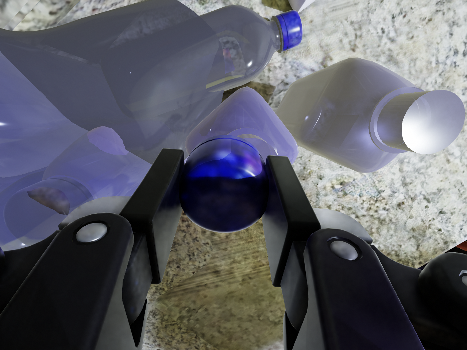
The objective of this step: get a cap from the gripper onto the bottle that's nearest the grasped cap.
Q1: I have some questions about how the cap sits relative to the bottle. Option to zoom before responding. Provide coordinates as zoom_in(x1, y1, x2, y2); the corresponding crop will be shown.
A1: zoom_in(120, 40, 330, 250)
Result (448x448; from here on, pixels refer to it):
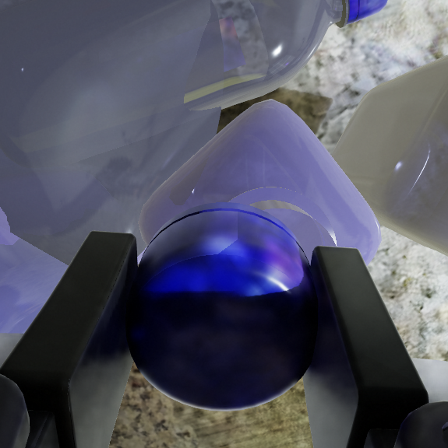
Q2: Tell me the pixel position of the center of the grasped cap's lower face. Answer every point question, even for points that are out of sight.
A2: (225, 282)
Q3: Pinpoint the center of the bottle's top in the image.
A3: (276, 273)
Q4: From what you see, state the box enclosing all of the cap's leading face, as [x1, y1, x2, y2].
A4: [140, 201, 310, 350]
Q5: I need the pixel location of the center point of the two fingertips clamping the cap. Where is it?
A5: (225, 290)
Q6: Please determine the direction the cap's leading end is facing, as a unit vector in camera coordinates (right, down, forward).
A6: [-0.01, -0.49, 0.87]
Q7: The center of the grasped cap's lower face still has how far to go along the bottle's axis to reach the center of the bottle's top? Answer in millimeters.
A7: Hard to tell when looking along the axis: roughly 1 to 12 mm. A look from the side would settle it.
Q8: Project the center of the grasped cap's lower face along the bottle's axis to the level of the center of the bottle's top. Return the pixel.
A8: (226, 271)
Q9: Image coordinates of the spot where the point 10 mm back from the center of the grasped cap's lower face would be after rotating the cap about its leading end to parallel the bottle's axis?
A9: (224, 298)
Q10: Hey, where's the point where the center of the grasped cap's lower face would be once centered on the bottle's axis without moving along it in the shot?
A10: (280, 285)
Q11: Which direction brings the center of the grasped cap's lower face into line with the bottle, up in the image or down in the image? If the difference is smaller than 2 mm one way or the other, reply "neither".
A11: neither
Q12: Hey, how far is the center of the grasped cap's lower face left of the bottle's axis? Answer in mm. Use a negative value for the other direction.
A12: 10.1
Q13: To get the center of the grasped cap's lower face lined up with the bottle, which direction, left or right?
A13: right
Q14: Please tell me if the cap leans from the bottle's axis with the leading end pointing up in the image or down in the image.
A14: up
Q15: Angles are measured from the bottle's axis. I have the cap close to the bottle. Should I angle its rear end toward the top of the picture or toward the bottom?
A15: Top
